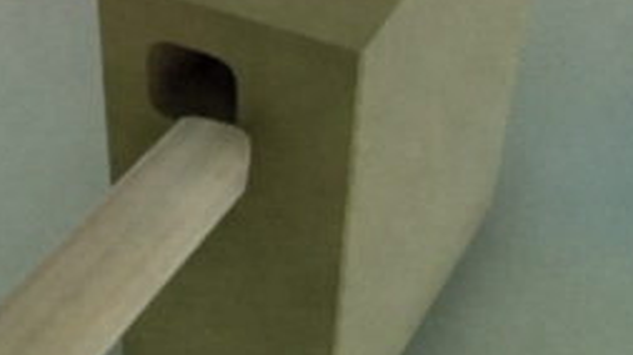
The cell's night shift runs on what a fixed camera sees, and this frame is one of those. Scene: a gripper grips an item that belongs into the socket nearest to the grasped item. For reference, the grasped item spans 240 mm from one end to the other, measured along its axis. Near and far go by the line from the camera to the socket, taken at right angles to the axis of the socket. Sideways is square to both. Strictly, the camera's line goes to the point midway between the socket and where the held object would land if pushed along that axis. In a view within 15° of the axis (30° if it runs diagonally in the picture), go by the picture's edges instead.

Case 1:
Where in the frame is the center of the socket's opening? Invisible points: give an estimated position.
x=191, y=88

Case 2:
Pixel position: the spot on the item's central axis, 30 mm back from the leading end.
x=71, y=307

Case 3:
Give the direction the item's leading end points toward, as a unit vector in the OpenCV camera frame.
[0.48, -0.47, 0.74]

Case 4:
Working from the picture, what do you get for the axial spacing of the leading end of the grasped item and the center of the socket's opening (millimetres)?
3.6 mm

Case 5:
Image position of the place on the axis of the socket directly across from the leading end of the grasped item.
x=172, y=111

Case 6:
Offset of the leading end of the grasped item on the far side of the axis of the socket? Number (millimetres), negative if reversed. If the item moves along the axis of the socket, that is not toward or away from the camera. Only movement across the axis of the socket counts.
1.4

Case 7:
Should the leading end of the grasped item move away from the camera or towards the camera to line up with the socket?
Towards

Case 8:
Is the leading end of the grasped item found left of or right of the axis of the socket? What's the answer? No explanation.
Right

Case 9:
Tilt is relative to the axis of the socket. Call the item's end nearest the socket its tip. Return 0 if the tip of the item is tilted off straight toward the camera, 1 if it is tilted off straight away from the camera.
1

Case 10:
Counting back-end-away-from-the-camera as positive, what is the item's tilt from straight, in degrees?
-17 degrees
